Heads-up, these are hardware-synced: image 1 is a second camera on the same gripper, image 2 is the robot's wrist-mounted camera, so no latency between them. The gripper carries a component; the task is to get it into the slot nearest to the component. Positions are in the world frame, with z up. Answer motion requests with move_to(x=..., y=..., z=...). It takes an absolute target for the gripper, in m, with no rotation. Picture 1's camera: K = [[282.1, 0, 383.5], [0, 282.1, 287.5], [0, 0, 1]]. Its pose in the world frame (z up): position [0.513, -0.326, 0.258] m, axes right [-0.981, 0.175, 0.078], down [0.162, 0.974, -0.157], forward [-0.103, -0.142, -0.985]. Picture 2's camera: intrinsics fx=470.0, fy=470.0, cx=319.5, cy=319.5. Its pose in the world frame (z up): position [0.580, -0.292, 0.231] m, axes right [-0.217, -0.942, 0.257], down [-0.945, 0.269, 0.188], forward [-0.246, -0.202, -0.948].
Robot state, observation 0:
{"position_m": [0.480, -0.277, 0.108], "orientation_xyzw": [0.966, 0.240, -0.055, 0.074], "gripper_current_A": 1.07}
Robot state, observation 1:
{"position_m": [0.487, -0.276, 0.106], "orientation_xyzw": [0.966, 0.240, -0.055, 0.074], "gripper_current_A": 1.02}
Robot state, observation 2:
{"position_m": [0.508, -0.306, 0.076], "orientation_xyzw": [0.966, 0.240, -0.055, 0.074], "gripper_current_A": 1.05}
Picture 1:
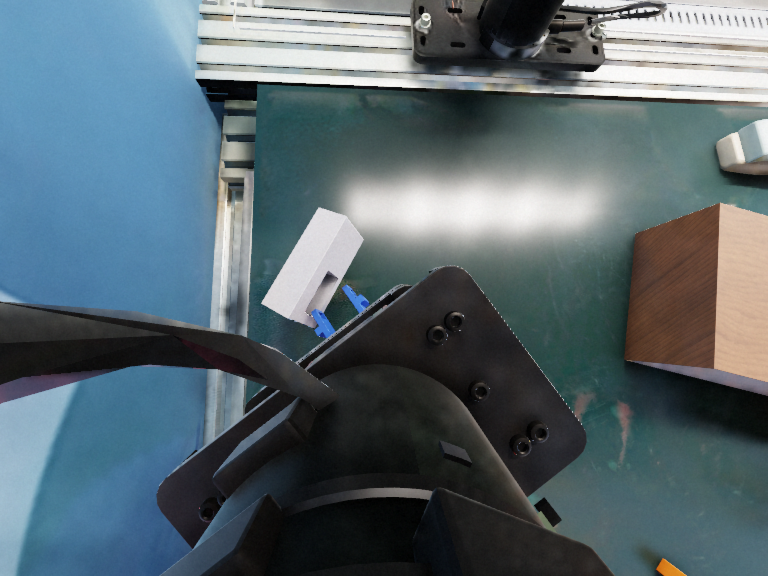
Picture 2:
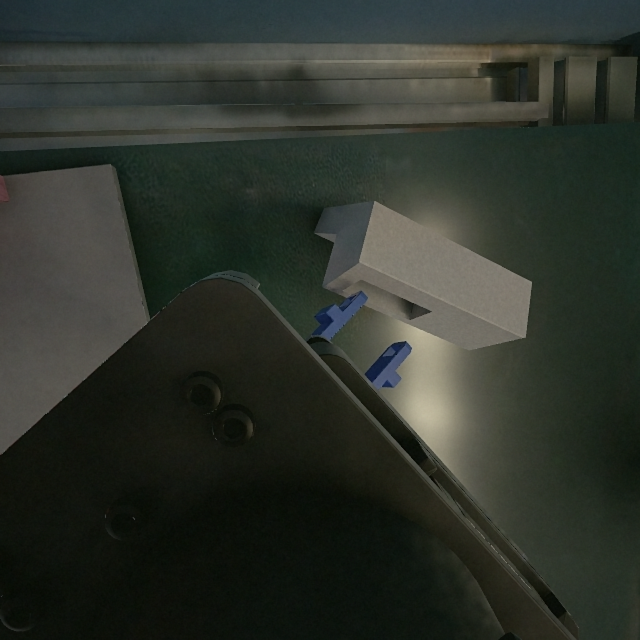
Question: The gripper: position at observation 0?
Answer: [0.480, -0.277, 0.108]
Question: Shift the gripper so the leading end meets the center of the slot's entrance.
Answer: move_to(x=0.514, y=-0.311, z=0.073)
